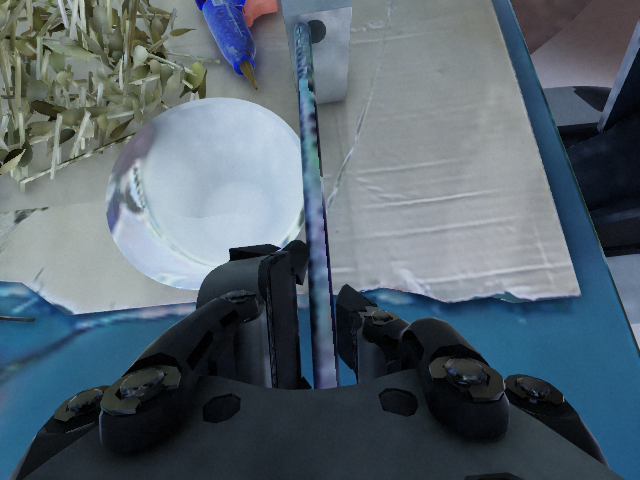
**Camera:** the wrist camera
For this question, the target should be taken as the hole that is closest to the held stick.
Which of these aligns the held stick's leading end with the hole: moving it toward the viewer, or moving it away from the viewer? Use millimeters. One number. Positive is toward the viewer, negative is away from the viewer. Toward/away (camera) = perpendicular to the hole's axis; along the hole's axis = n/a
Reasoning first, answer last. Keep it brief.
Leading end at (302, 30), hole at (314, 32)
Gap along the axis ≈ 0.7 mm
Pushed straight in, it lands at (302, 29)
Its miss has a component of 5.0 px toward the viewer
Scale that way ≈ 1.6 px/mm
Offset = 5.0 / 1.6 = 3.1 mm
Answer: -3.1
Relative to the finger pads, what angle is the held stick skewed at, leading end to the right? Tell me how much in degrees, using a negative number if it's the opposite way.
-1
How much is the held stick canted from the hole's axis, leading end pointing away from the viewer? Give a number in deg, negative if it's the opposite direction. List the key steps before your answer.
If it were straight, the held stick would be seen about 38° from end-on
It's seen about 36° from end-on
Its back end leans 38 - 36 = 2° toward the viewer, so its leading end points away from the viewer
Answer: 2
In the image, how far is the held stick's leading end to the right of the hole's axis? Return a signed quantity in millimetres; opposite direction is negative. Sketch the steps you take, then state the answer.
Leading end at (302, 30), hole at (314, 32)
Gap along the axis ≈ 0.7 mm
Pushed straight in, it lands at (302, 29)
Its miss has a component of 11.7 px to the left
Scale that way ≈ 1.62 px/mm
Offset = 11.7 / 1.62 = 7.2 mm
Answer: -7.2
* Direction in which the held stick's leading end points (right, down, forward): [-0.07, -0.96, 0.28]
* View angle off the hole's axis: 39°
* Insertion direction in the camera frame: [-0.14, -0.96, 0.24]
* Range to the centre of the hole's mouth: 21.2 cm
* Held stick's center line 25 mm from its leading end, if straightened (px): (307, 63)
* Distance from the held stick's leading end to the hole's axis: 7.8 mm
